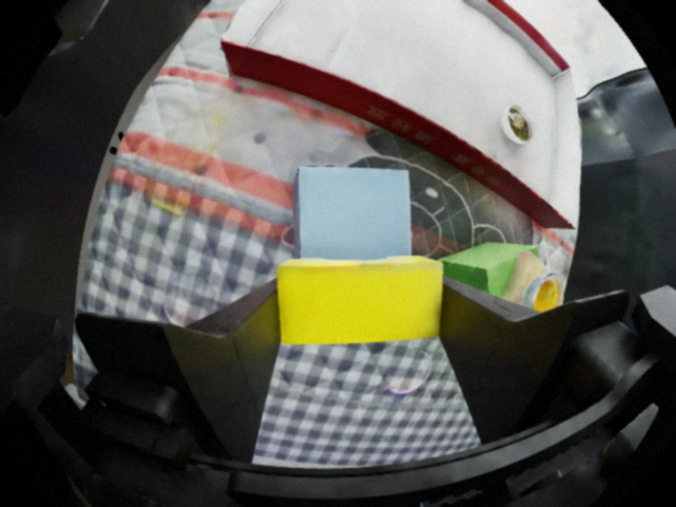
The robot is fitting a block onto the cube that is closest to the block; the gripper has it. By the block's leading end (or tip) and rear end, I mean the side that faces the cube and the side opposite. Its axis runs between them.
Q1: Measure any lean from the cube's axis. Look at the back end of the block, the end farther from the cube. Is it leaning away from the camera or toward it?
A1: Toward it
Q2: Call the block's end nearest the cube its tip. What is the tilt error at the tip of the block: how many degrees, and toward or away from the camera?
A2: 11° away from the camera
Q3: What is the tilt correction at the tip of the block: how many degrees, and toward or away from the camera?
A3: 11° toward the camera
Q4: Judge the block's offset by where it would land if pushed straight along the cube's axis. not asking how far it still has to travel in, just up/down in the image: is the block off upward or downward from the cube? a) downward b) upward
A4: a
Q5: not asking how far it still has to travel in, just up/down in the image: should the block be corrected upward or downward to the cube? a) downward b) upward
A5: b
